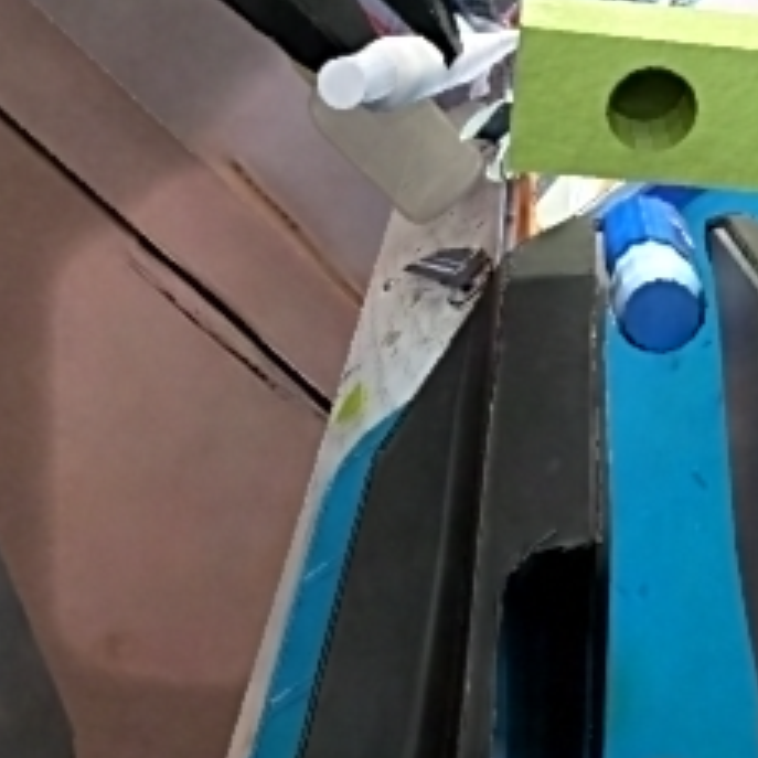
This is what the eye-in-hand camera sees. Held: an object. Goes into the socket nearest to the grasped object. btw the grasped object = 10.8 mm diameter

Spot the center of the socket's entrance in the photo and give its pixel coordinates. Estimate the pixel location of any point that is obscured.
(652, 110)

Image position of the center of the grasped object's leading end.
(640, 240)

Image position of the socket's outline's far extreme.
(661, 151)

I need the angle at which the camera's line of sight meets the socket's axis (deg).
22°

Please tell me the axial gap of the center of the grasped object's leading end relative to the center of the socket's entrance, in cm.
2.77 cm

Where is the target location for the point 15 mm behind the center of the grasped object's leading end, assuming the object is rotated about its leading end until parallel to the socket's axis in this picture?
(654, 313)

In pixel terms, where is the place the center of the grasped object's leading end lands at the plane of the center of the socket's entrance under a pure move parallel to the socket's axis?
(621, 143)

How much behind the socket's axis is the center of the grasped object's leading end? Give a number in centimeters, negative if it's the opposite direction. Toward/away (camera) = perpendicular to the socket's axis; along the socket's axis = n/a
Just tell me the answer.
0.38

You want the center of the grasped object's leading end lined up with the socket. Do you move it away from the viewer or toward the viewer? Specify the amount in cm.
Toward, 0.38 cm

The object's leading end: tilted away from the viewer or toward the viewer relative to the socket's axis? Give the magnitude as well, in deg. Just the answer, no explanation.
Away, 7°

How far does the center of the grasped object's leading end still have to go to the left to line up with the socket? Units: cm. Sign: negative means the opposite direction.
-0.51

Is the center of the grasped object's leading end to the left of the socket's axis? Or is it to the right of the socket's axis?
Left

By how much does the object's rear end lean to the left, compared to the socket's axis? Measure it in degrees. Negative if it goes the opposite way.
-2

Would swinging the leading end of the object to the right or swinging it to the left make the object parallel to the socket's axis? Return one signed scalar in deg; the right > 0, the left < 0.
2
